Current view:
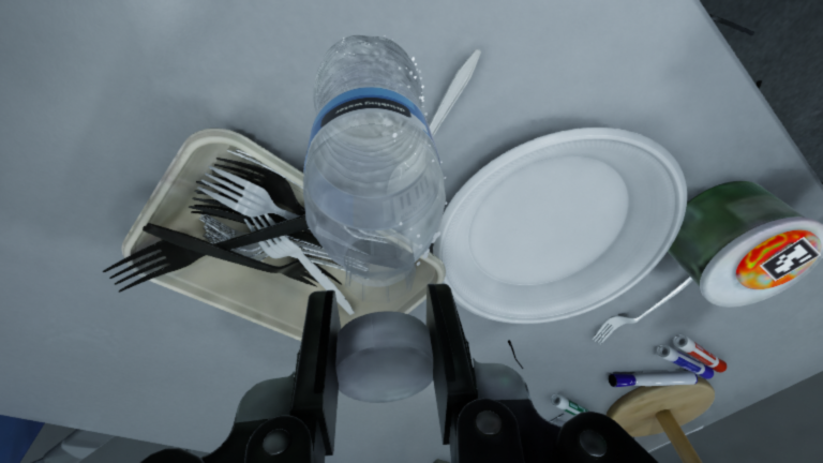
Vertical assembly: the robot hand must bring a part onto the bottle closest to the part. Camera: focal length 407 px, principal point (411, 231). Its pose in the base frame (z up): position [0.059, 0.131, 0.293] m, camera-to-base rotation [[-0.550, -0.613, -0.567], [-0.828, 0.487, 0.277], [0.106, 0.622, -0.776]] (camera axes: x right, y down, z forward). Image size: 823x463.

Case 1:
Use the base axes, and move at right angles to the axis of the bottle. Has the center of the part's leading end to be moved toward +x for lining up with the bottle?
yes
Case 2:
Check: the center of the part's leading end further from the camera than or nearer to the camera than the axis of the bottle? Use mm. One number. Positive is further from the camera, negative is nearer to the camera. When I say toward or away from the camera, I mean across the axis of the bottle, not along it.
5
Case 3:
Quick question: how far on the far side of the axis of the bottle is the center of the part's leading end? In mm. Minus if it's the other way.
5
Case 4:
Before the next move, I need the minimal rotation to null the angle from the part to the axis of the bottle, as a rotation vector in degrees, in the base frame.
[0, 0, 0]
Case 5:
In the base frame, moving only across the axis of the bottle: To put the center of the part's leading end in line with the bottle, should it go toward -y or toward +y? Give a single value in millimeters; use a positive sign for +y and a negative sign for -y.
-3
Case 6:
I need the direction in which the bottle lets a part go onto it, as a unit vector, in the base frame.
[0.00, 0.00, -1.00]
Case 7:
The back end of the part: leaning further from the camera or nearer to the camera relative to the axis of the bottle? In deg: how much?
0°
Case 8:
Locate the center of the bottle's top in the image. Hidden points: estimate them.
(380, 280)
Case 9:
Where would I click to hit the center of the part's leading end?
(383, 341)
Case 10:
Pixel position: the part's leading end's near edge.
(381, 309)
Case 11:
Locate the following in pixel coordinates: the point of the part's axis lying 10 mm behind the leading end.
(385, 370)
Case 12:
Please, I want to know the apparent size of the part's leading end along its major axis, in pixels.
98
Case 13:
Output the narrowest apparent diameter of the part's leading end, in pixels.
59
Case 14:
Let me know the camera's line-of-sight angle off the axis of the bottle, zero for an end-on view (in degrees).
45
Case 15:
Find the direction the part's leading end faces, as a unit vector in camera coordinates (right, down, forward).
[-0.11, -0.63, 0.77]
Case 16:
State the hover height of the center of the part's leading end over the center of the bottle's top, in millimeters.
21
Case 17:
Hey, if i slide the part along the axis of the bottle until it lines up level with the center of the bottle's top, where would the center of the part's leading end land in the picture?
(380, 290)
